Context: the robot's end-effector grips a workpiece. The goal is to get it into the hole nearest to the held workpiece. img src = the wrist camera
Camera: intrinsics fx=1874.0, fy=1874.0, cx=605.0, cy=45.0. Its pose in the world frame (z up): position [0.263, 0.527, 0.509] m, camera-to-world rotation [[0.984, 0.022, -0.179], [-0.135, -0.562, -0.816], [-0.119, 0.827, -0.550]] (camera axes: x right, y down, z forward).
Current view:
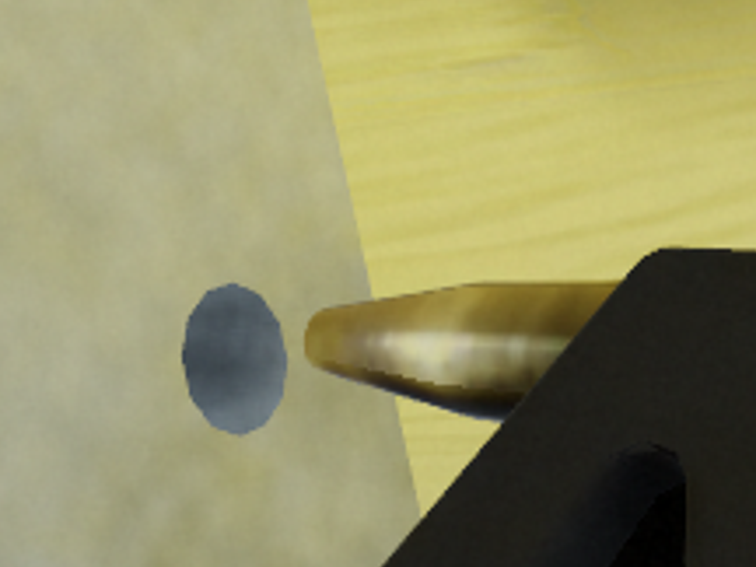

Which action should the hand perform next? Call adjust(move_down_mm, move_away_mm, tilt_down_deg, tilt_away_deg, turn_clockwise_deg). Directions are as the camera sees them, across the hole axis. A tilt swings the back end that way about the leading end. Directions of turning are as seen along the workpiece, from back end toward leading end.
adjust(0.4, 3.9, -9, 5, 0)

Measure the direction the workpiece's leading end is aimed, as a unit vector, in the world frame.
[-0.91, -0.38, -0.18]

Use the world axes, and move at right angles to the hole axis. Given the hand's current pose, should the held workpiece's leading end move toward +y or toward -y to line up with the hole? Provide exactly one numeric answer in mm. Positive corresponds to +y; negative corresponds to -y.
-3

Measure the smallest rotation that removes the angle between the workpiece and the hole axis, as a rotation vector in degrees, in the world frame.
[-4, 10, 0]
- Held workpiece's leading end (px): [326, 339]
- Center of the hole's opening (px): [236, 358]
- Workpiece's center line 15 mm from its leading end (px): [477, 349]
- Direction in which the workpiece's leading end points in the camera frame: [-0.82, 0.04, 0.57]
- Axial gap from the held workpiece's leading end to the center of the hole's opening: 13 mm
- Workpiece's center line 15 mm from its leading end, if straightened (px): [485, 314]
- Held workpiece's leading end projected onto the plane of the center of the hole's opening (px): [203, 359]
